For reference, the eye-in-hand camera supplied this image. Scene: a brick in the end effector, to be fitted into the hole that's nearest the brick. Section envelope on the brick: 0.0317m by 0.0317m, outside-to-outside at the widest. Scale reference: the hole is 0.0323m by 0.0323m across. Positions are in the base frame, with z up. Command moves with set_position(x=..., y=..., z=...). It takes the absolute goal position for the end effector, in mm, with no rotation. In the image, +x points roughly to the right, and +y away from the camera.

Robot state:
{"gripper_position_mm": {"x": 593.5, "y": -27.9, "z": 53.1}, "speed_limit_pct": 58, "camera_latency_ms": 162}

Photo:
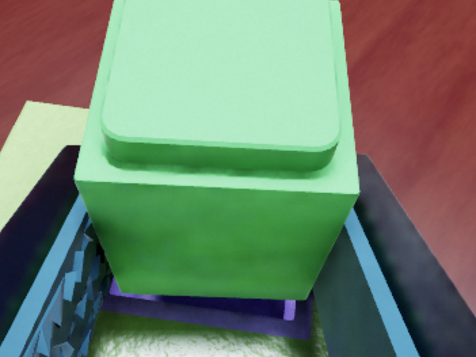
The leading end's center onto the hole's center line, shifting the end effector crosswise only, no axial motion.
set_position(x=593.2, y=-28.6, z=53.1)
